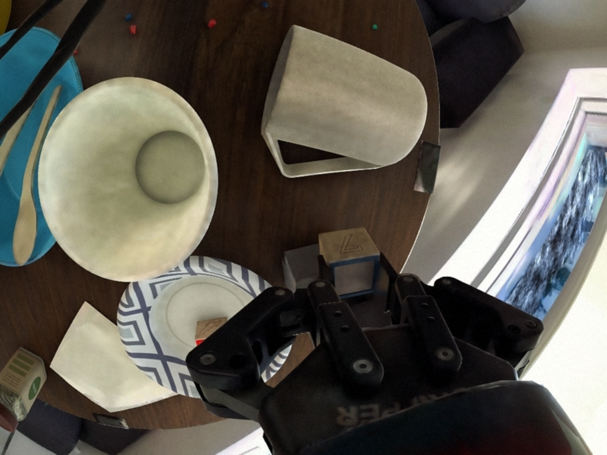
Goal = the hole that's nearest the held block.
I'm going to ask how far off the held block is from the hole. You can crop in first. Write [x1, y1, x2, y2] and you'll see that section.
[270, 190, 420, 340]
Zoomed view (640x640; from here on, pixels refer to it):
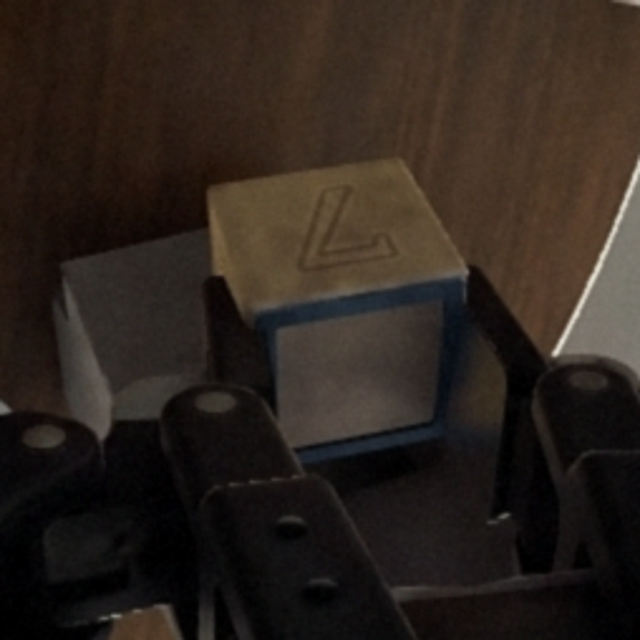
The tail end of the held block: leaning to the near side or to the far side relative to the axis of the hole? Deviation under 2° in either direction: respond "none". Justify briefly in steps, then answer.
If it were straight, the held block would be seen about 46° from end-on
It's seen about 47° from end-on
Its tail end leans 47 - 46 = 1° to the far side, so its leading end points to the near side
Answer: none
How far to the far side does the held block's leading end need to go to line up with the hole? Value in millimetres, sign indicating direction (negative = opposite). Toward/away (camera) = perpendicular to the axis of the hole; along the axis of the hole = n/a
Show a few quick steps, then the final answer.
Leading end at (331, 388), hole at (309, 419)
Gap along the axis ≈ 7.1 mm
Pushed straight in, it lands at (330, 421)
Its miss has a component of 1.6 px to the near side
Scale that way ≈ 4.58 px/mm
Offset = 1.6 / 4.58 = 0.3 mm
Answer: 0.3
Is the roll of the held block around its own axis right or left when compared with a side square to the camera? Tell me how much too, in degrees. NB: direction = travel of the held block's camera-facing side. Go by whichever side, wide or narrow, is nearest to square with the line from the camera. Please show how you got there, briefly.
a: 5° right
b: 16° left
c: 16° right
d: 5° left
Across its leading end, its midline runs from (234, 405) to (424, 370)
Square to the camera, that would run from (232, 386) to (429, 389)
So it's rolled about 16° right
Answer: c
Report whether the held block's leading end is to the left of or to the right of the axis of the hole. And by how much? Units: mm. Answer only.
Right, 3.2 mm
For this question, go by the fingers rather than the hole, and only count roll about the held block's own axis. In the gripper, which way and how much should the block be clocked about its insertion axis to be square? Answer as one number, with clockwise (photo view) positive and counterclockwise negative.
7°
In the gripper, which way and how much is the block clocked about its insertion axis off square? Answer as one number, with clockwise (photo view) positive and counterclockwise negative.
-7°
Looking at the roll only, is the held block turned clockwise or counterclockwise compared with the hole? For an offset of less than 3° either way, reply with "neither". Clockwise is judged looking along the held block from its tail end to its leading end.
Clockwise
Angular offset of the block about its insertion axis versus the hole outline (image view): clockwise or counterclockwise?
clockwise
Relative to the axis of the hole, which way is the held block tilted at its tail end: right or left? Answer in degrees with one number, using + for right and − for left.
0
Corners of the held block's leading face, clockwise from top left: (215, 342), (394, 311), (457, 437), (255, 477)
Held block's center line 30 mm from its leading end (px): (334, 226)
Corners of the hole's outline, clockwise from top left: (178, 379), (362, 329), (449, 460), (245, 524)
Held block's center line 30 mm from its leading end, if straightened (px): (334, 229)
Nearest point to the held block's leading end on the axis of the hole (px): (309, 386)
